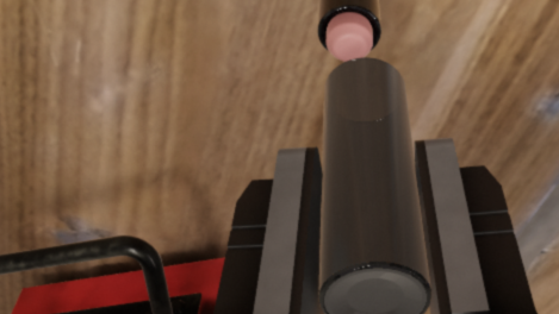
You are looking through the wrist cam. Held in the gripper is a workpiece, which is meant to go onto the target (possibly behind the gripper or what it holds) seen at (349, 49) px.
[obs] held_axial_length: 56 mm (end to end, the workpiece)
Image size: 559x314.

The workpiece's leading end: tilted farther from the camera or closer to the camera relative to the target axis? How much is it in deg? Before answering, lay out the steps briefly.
If it were straight, the workpiece would be seen about 40° from end-on
It's seen about 37° from end-on
Its tail end leans 40 - 37 = 3° closer to the camera, so its leading end points farther from the camera
=> 3° farther
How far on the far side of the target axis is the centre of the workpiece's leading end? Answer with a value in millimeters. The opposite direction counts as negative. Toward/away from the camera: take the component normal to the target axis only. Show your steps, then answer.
Leading end at [364, 91], target at [349, 49]
Gap along the axis ≈ 13.5 mm
Pushed straight on, it lands at [363, 55]
Its miss has a component of 6.8 px farther from the camera
Scale that way ≈ 3.3 px/mm
Offset = 6.8 / 3.3 = 2.1 mm
=> 2.1
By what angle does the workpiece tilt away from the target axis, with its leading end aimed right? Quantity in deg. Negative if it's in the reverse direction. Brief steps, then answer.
Leading end at [364, 91]
50 mm back along its center line: [373, 269]
If it were straight, that would be at [372, 280]
The difference has a component of 1.4 px right
At about 5.94 px/mm, that's 1.4 / 5.94 = 0.2 mm
Its tail end leans asin(0.2 / 50) = 0° that way
=> 0
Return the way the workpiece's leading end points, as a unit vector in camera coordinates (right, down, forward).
[-0.02, -0.60, 0.80]
